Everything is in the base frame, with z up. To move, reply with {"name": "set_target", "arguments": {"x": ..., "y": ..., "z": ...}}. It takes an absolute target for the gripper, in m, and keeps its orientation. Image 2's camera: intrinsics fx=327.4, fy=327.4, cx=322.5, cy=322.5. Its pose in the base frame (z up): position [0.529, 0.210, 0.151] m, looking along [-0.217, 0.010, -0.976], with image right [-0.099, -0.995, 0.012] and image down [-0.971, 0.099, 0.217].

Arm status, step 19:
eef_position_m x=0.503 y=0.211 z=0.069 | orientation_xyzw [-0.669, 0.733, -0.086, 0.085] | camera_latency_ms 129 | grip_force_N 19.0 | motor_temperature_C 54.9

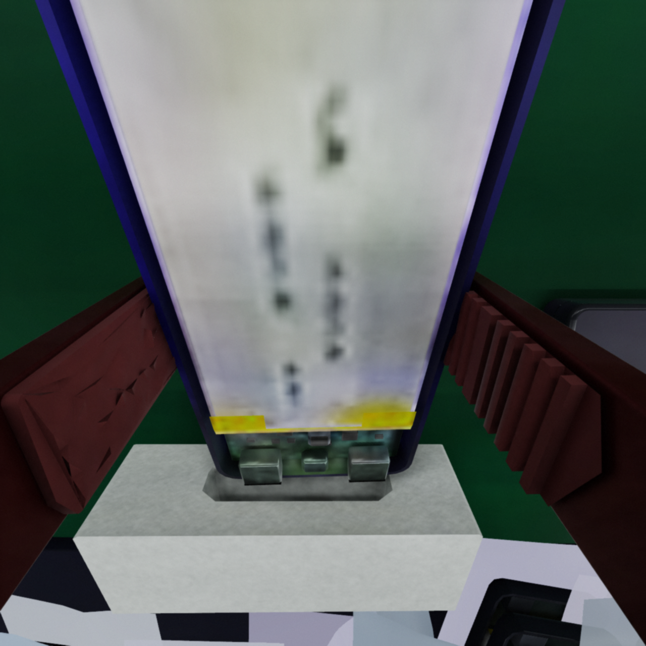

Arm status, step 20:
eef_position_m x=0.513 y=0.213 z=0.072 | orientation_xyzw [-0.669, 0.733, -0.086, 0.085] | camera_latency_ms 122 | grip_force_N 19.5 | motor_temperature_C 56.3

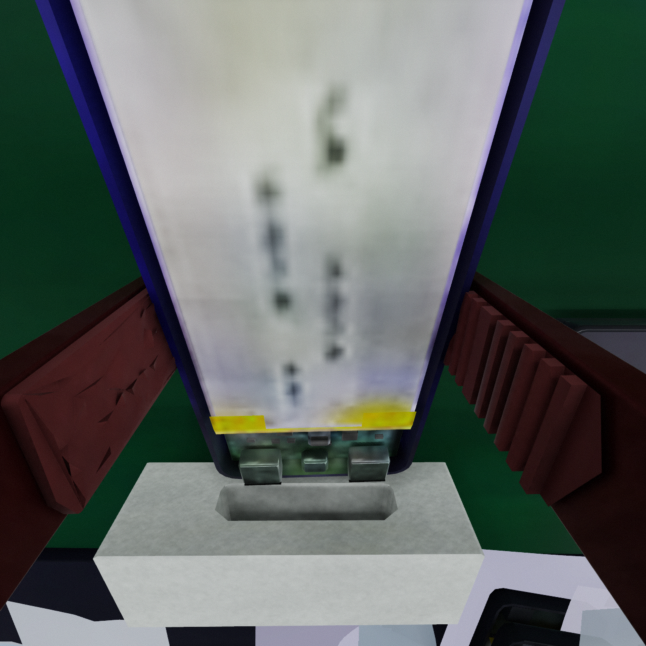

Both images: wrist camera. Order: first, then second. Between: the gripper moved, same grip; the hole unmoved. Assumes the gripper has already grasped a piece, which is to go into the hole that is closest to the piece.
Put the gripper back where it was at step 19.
{"name": "set_target", "arguments": {"x": 0.503, "y": 0.211, "z": 0.069}}
